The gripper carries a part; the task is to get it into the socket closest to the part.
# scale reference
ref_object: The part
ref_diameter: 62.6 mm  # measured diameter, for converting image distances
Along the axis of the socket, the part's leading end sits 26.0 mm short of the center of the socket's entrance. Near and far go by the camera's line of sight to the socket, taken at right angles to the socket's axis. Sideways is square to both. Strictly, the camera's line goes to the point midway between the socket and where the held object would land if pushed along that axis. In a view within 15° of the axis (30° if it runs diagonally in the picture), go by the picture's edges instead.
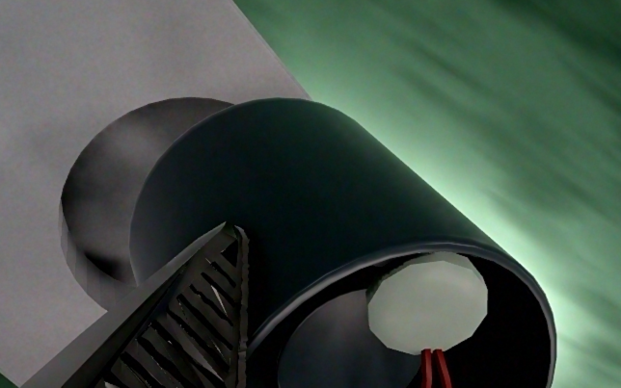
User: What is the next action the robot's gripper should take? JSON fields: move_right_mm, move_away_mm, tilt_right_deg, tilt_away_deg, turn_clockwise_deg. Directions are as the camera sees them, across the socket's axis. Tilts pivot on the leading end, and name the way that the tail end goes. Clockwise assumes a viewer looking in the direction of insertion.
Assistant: {"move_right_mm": -15.9, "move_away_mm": 0.8, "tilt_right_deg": -2, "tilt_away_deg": -9, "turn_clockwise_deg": 0}
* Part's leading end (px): (266, 222)
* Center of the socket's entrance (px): (190, 218)
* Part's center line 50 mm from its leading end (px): (349, 347)
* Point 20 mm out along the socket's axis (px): (200, 246)
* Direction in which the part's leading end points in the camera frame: [-0.40, -0.38, 0.84]
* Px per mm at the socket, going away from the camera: 3.6
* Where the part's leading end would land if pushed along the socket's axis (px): (245, 188)
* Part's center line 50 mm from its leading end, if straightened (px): (327, 319)
